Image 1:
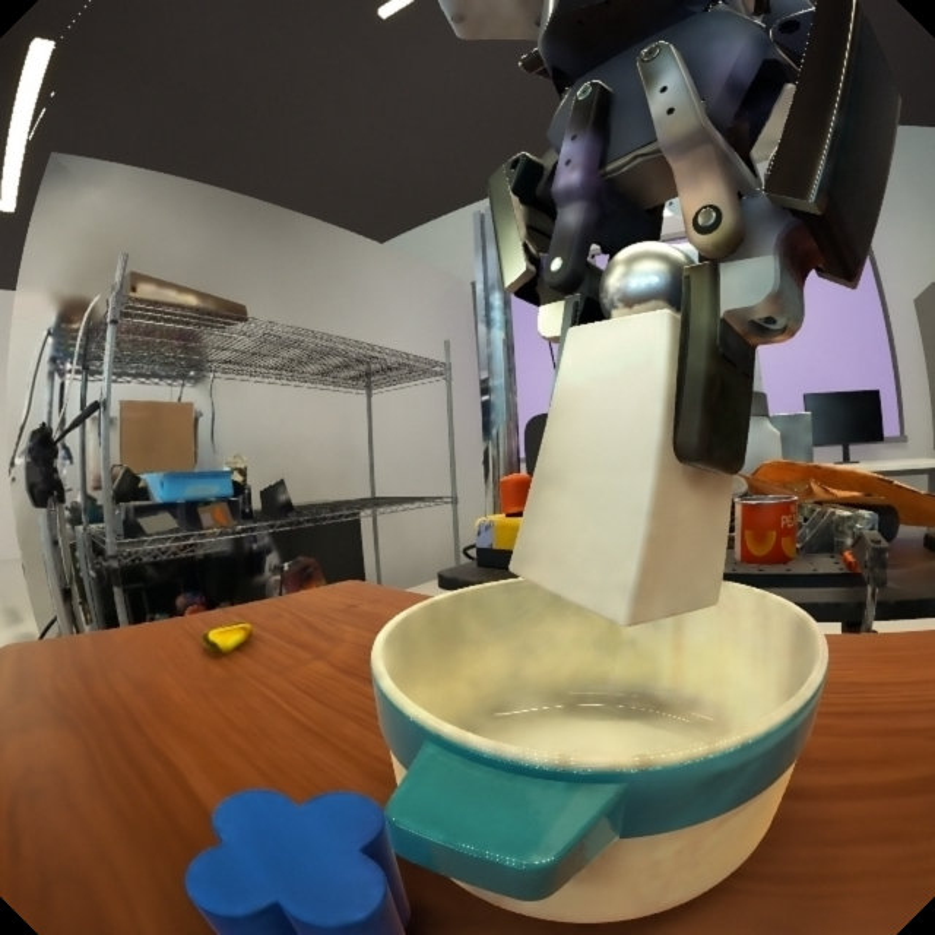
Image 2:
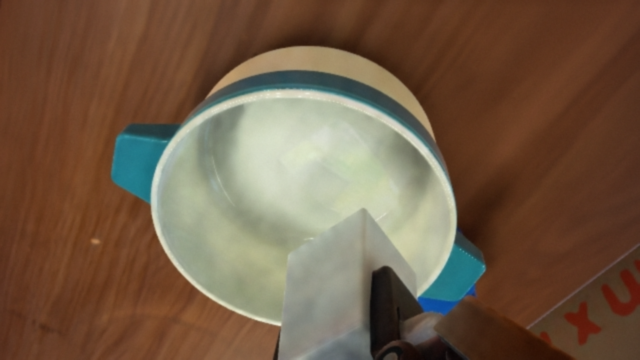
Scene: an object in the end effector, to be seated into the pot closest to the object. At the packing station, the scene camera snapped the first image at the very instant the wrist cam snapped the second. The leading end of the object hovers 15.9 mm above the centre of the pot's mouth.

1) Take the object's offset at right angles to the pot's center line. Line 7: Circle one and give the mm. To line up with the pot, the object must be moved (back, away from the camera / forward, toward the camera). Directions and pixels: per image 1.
Back, away from the camera, 22 mm

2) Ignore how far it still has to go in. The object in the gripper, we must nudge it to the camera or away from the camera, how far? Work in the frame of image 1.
Away from the camera, 22 mm.

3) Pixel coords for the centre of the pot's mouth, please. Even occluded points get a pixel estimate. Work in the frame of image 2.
(299, 232)

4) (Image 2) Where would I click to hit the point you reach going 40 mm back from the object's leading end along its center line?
(350, 337)

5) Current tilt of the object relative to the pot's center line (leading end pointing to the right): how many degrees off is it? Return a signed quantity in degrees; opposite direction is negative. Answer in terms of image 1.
-11

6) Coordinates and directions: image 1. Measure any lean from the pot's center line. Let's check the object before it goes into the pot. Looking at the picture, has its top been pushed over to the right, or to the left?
Right

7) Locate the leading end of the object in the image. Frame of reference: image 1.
(615, 591)

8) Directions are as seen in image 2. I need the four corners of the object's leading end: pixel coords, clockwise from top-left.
(286, 253), (364, 205), (418, 275), (341, 316)

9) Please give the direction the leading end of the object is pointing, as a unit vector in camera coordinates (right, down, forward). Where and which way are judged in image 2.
[0.07, -0.39, 0.92]

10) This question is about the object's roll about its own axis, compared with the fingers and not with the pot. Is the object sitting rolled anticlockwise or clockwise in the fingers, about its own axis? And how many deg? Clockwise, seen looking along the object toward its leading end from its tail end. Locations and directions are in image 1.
clockwise, 1°

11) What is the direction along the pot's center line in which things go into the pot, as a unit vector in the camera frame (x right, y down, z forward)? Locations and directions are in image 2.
[0.09, -0.57, 0.82]

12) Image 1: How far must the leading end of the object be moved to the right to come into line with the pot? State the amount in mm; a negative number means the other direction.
-4

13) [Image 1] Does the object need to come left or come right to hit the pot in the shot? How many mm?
Left, 4 mm

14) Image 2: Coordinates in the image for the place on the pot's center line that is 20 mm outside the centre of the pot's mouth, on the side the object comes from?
(293, 267)

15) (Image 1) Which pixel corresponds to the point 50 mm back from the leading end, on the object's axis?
(650, 367)

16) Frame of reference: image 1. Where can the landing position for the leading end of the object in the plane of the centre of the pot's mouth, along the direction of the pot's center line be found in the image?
(612, 656)

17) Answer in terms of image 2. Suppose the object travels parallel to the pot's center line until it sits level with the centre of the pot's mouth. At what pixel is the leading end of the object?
(353, 236)

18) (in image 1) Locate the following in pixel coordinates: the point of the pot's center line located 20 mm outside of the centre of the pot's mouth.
(600, 554)

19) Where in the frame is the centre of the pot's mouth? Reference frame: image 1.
(600, 624)

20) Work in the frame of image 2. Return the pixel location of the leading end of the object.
(352, 264)

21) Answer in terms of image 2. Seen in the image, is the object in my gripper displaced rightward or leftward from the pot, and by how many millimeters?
Rightward, 22 mm

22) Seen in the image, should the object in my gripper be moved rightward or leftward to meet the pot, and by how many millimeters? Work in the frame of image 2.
Leftward, 22 mm
